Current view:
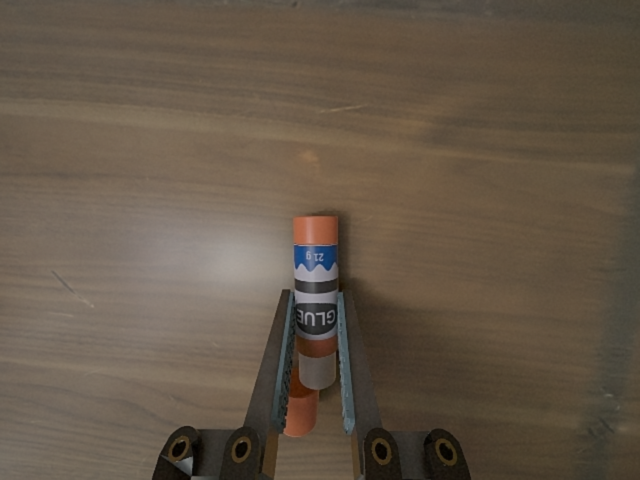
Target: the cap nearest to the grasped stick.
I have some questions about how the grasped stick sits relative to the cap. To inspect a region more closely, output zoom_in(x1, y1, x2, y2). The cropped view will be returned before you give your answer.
zoom_in(180, 250, 390, 460)
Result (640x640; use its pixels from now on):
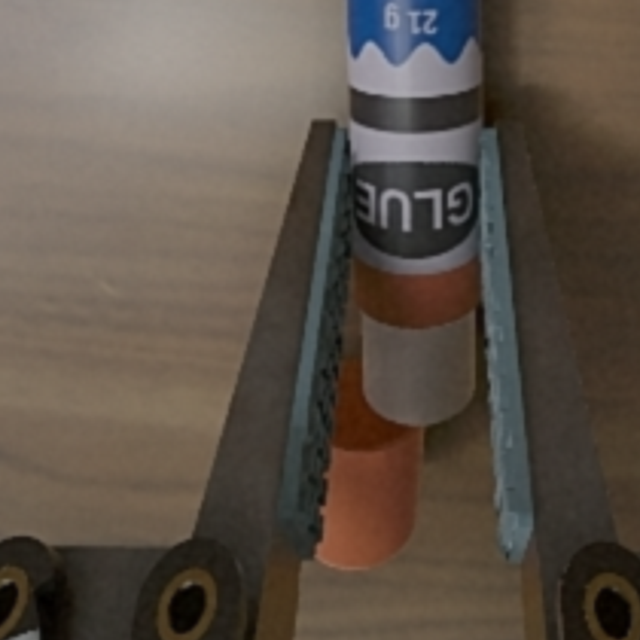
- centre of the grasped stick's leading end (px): x=419, y=381
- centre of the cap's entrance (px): x=364, y=400
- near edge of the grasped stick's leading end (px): x=418, y=426
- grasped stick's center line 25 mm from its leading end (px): x=417, y=265
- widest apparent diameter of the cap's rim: 113 px
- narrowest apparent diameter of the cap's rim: 83 px
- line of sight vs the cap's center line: 52 degrees
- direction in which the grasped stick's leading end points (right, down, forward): [0.01, 1.00, 0.08]
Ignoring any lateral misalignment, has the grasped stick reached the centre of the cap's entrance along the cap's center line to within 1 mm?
no
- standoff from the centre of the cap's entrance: 6.0 mm
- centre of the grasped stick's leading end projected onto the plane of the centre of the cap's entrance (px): x=416, y=409
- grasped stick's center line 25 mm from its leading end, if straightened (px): x=428, y=264
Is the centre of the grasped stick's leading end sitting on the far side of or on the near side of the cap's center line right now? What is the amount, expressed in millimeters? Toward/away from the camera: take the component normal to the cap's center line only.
1.5 mm to the near side
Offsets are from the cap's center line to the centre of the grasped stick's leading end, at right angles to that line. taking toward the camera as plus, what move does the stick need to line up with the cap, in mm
-1.5 mm
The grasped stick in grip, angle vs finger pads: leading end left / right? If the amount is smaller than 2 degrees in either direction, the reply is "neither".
neither
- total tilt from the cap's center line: 5 degrees
